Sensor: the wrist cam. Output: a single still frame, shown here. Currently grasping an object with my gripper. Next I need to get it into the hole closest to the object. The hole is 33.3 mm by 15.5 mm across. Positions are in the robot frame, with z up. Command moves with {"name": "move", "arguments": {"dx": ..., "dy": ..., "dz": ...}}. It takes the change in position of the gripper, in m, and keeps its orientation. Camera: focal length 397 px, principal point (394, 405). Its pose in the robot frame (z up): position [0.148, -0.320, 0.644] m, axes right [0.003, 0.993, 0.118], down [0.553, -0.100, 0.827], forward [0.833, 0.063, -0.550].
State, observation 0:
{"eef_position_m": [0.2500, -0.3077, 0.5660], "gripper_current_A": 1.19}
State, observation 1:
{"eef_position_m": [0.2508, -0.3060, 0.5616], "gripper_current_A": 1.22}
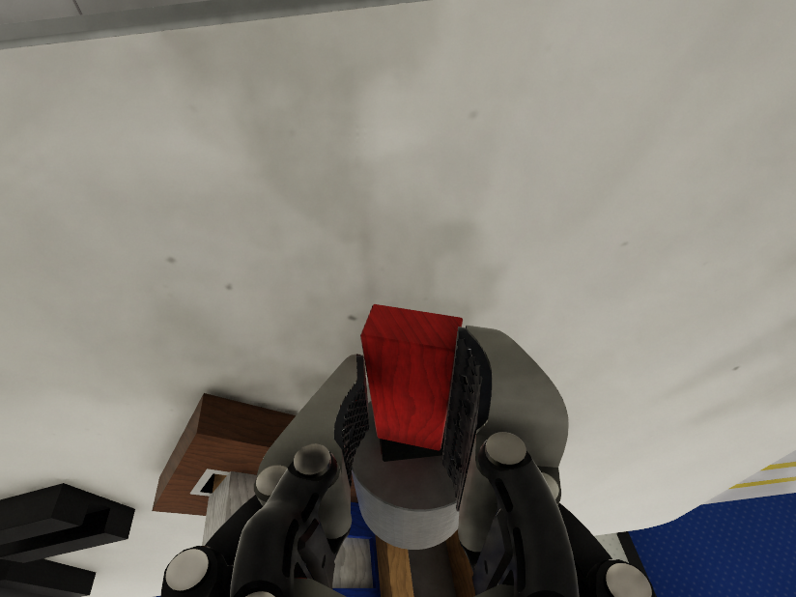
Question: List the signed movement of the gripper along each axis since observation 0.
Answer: [0.0008, 0.0017, -0.0044]

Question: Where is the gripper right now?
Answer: [0.2508, -0.3060, 0.5616]

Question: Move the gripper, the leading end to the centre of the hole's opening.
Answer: {"name": "move", "arguments": {"dx": 0.0020, "dy": 0.0038, "dz": 0.0002}}

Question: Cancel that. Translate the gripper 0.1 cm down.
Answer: {"name": "move", "arguments": {"dx": 0.0000, "dy": 0.0000, "dz": -0.0010}}
